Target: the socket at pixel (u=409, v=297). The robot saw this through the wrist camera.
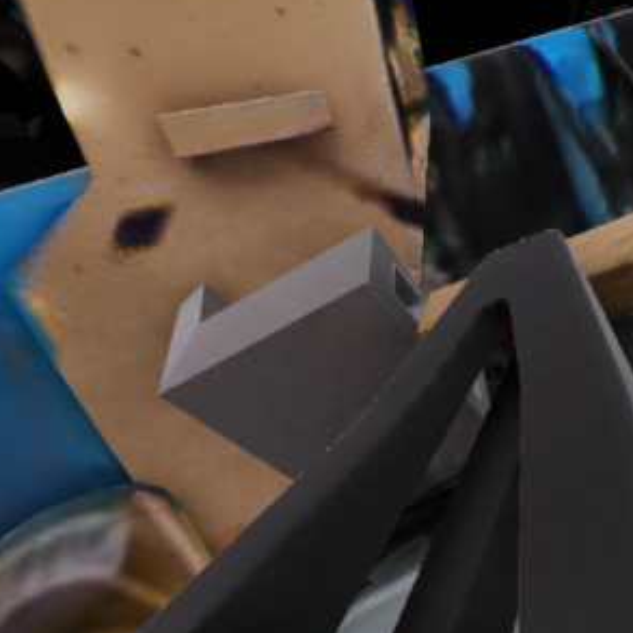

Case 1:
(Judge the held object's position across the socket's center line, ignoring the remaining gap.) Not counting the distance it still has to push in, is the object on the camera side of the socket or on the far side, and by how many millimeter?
On the camera side, 9 mm.

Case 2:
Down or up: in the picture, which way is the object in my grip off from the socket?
down

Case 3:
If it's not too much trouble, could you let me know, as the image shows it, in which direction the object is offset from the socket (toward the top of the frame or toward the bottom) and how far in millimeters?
Toward the bottom of the frame, 9 mm

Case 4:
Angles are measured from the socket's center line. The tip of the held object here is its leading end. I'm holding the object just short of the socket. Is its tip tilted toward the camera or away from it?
Away from the camera.

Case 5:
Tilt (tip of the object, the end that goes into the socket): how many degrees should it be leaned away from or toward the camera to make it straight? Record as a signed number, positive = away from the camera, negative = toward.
-26°

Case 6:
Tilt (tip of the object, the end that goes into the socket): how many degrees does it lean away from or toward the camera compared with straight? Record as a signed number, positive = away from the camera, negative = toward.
26°

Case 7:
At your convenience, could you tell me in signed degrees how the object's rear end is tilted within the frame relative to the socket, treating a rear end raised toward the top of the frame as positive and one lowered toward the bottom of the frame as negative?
-5°
